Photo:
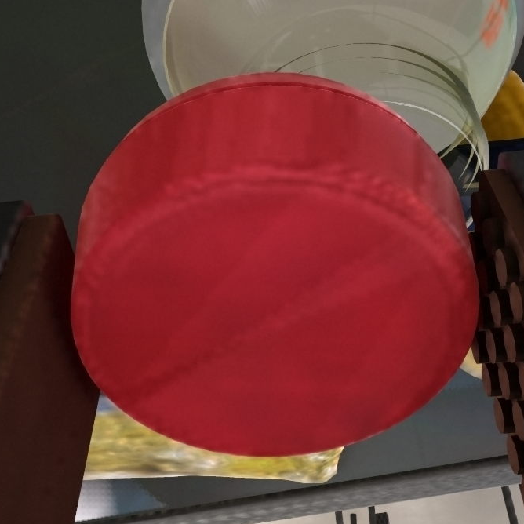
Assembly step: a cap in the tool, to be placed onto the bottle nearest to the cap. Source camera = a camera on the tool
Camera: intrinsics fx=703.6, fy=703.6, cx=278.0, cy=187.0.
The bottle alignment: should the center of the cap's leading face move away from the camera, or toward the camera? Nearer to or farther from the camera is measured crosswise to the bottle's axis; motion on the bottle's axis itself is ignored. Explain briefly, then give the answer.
Leading end at (271, 220), bottle at (361, 199)
Gap along the axis ≈ 5.2 mm
Pushed straight on, it lands at (270, 187)
Its miss has a component of 21.3 px toward the camera
Scale that way ≈ 5.98 px/mm
Offset = 21.3 / 5.98 = 3.6 mm
Answer: Away

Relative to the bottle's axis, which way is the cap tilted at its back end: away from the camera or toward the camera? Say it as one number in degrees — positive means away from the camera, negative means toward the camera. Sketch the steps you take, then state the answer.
Leading end at (271, 220)
10 mm back along its center line: (274, 281)
If it were straight, that would be at (273, 293)
The difference has a component of 10.3 px toward the camera
At about 6.16 px/mm, that's 10.3 / 6.16 = 1.7 mm
Its back end leans asin(1.7 / 10) = 10° that way, so its leading end points away from the camera
Answer: -10

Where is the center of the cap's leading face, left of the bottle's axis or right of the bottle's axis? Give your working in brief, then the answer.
Leading end at (271, 220), bottle at (361, 199)
Gap along the axis ≈ 5.2 mm
Pushed straight on, it lands at (270, 187)
Its miss has a component of 90.0 px left
Scale that way ≈ 8.53 px/mm
Offset = 90.0 / 8.53 = 10.6 mm
Answer: Left

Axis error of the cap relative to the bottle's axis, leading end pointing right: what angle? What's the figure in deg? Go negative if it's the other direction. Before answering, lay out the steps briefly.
Leading end at (271, 220)
10 mm back along its center line: (274, 281)
If it were straight, that would be at (273, 293)
The difference has a component of 2.7 px right
At about 9.99 px/mm, that's 2.7 / 9.99 = 0.3 mm
Its back end leans asin(0.3 / 10) = 2° that way, so its leading end points left
Answer: -2
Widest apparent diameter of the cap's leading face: 340 px
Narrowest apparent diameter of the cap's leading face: 271 px
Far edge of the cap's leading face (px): (289, 336)
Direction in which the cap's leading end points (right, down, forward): [-0.04, -0.57, 0.82]
